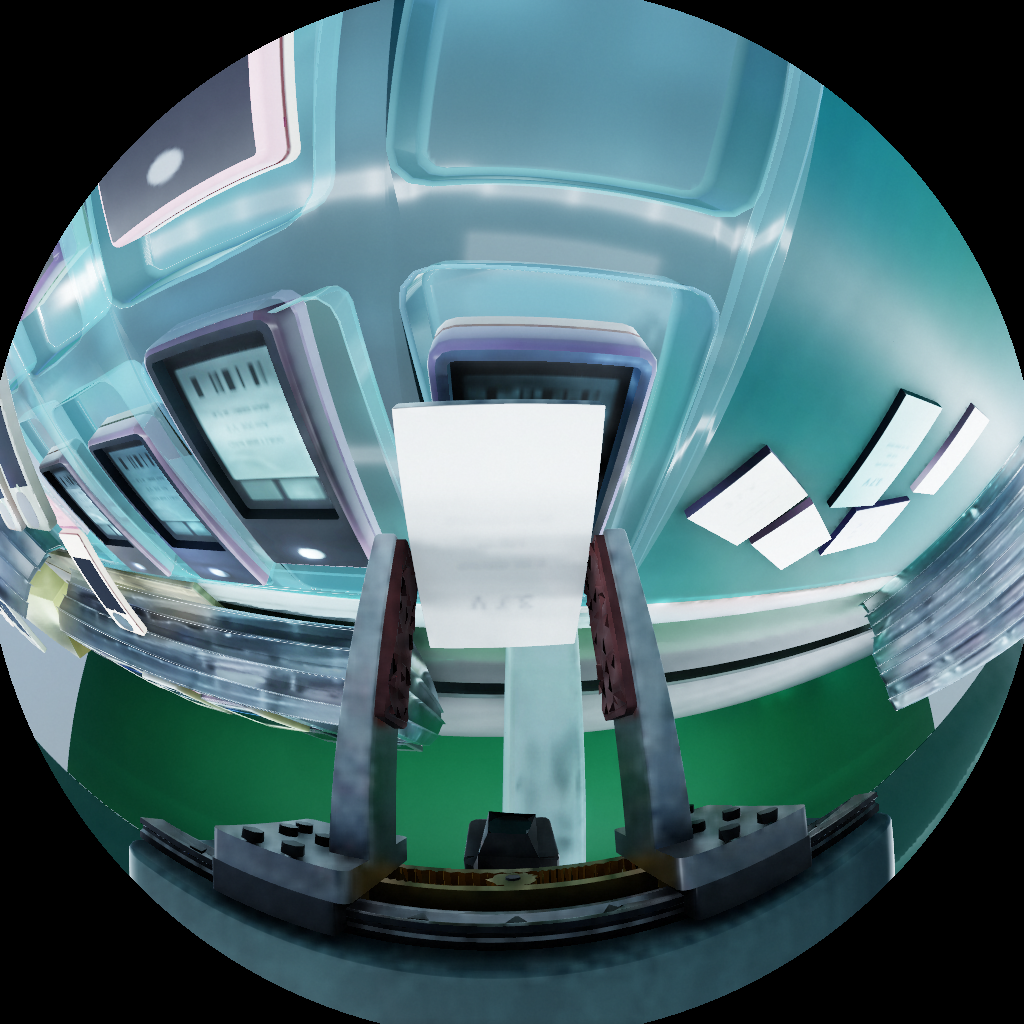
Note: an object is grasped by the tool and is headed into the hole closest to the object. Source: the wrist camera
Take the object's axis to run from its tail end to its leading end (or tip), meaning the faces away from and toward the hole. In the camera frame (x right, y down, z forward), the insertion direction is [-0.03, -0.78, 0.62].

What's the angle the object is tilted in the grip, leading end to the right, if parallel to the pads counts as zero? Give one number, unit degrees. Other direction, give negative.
-1
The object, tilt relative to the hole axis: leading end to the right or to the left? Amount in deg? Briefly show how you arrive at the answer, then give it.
Leading end at (500, 540)
10 mm back along its center line: (501, 566)
If it were straight, that would be at (500, 577)
The difference has a component of 2.2 px to the right
At about 4.56 px/mm, that's 2.2 / 4.56 = 0.5 mm
Its tail end leans asin(0.5 / 10) = 3° that way, so its leading end points to the left
So: Left, 3°
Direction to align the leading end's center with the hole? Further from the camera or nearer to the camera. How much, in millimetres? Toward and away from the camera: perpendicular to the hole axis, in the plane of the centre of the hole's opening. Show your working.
Leading end at (500, 540), hole at (536, 473)
Gap along the axis ≈ 21.8 mm
Pushed straight in, it lands at (499, 475)
Its miss has a component of 0.0 px further from the camera
Scale that way ≈ 2.54 px/mm
Offset = 0.0 / 2.54 = 0.0 mm
So: 0.0 mm
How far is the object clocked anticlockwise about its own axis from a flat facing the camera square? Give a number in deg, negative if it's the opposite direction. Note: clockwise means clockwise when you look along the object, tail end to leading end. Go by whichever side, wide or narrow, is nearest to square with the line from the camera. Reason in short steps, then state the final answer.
Across its leading end, its midline runs from (414, 542) to (585, 538)
Square to the camera, that would run from (414, 544) to (585, 536)
So it's rolled about 2° clockwise
So: -2
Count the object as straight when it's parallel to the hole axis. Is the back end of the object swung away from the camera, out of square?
No
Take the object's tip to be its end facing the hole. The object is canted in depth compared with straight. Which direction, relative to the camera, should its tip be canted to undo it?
Toward the camera
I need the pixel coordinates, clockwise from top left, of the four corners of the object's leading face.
(396, 403), (599, 400), (572, 632), (431, 636)
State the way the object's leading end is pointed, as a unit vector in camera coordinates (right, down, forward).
[-0.05, -0.48, 0.88]
